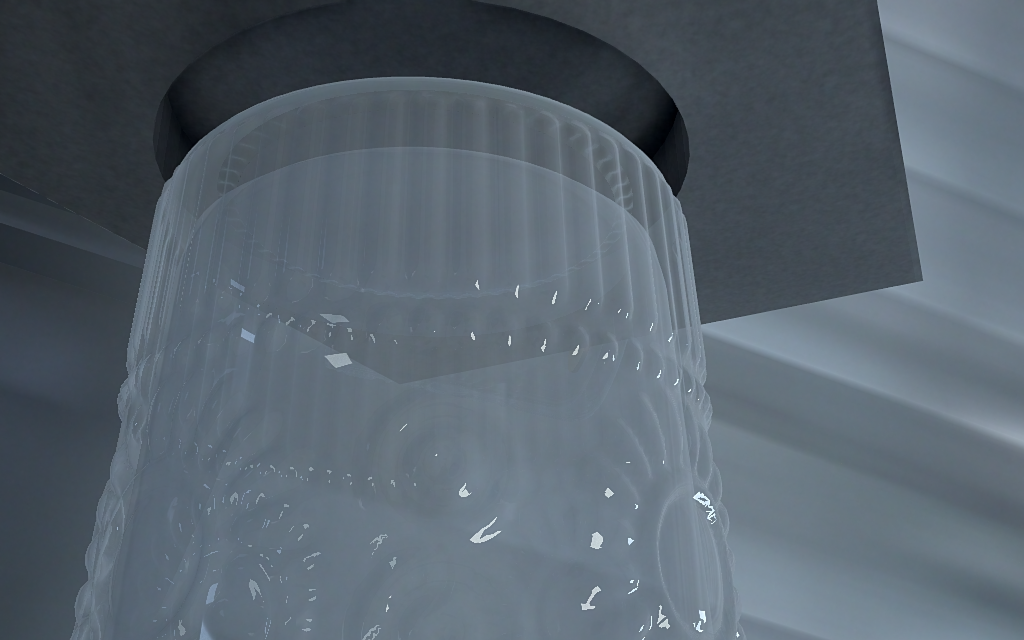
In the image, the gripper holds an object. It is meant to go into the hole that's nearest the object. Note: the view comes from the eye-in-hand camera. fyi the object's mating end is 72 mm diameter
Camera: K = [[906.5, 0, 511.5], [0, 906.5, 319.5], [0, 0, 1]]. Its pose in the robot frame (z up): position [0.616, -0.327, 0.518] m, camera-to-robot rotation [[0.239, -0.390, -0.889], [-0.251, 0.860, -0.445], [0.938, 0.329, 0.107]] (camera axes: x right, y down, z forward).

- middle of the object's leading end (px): (429, 215)
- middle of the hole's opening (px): (428, 183)
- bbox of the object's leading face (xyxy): [184, 65, 662, 307]
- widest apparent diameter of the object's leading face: 478 px
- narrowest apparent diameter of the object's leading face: 240 px
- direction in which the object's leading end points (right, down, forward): [-0.01, -0.92, 0.39]
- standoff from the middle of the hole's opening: 3.4 mm
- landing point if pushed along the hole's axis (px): (429, 194)
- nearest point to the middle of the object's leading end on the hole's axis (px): (427, 204)
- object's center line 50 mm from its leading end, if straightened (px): (425, 575)
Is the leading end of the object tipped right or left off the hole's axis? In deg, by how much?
right, 1 degree
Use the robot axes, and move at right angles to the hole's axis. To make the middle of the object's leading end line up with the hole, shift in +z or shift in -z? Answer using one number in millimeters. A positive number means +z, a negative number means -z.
-0.6
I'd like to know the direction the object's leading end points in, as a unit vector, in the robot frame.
[0.01, -0.96, -0.27]
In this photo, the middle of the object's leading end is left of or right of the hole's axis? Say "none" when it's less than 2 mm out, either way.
none
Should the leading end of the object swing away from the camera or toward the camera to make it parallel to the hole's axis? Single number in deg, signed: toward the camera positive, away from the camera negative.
-1
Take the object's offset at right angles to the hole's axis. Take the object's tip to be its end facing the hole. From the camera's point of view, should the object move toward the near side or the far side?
Toward the near side.
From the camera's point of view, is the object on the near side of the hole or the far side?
The far side.
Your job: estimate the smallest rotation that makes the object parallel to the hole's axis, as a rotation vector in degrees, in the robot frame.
[1, 0, -1]
